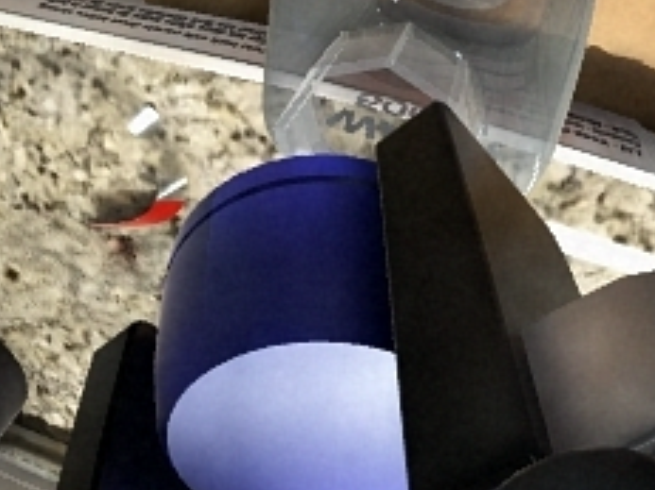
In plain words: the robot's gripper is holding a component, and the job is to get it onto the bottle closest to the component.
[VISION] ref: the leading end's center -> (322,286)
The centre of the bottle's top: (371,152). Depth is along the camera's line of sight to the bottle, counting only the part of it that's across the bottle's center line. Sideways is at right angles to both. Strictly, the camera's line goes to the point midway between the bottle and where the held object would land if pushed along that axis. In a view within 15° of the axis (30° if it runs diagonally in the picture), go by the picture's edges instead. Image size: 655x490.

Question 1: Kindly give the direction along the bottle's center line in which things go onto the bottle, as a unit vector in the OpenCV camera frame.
[0.22, -0.49, 0.84]

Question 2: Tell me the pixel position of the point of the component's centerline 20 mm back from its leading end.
(320,440)

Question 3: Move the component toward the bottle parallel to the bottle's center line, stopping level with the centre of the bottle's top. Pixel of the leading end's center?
(369,178)

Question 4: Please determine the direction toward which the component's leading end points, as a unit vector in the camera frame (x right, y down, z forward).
[-0.01, -0.57, 0.82]

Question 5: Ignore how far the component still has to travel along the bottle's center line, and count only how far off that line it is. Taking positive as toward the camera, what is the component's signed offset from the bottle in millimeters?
-4 mm

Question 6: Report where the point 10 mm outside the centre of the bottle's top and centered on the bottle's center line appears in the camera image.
(355,187)

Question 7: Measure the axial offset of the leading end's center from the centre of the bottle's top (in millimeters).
25 mm

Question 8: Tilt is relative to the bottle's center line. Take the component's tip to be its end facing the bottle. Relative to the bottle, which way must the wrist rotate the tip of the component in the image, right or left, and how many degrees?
Right, 14.0 degrees

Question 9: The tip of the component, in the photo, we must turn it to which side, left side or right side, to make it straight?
right

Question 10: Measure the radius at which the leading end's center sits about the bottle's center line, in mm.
4 mm
